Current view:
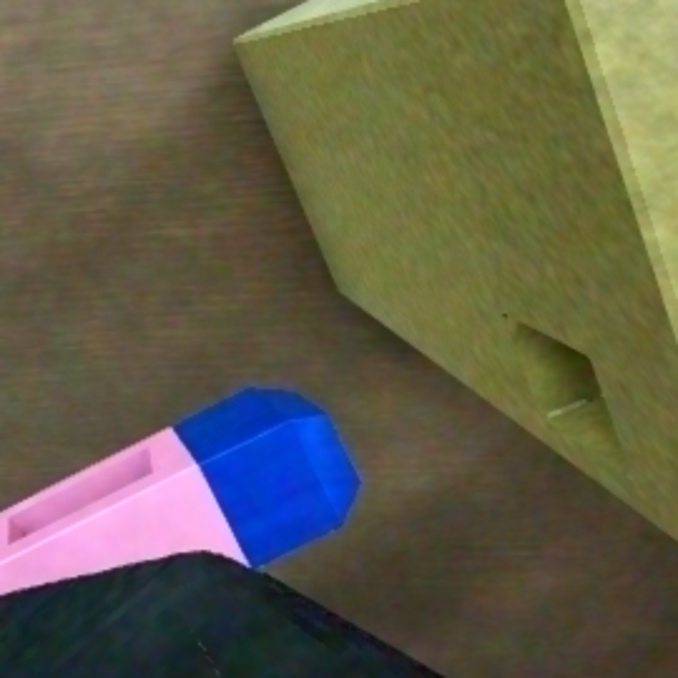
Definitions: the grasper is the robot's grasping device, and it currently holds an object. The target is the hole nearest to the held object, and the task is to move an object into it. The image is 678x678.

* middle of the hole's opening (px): (563, 391)
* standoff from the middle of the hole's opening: 22.6 mm
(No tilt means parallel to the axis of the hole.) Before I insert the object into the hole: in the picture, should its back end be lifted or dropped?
Lifted
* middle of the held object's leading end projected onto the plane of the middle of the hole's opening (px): (554, 341)
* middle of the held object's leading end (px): (328, 434)
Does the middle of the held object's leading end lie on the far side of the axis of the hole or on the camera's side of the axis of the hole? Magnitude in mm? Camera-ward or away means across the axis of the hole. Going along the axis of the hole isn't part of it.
camera's side, 4.9 mm
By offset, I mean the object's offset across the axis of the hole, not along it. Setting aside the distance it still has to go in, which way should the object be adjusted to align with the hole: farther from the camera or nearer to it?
Farther
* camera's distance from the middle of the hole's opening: 9.4 cm
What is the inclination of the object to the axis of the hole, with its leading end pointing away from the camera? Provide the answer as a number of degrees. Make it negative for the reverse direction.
6
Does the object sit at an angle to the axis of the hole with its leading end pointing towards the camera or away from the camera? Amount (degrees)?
away, 6°
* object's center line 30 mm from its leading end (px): (64, 565)
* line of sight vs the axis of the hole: 70°
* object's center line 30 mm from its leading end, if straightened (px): (62, 544)
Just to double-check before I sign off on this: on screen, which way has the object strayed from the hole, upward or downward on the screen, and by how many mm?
Upward, 4.5 mm
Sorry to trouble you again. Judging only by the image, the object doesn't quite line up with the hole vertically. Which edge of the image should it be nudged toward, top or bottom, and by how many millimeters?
Bottom, 4.5 mm
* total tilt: 7°
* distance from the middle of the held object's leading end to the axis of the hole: 6.7 mm
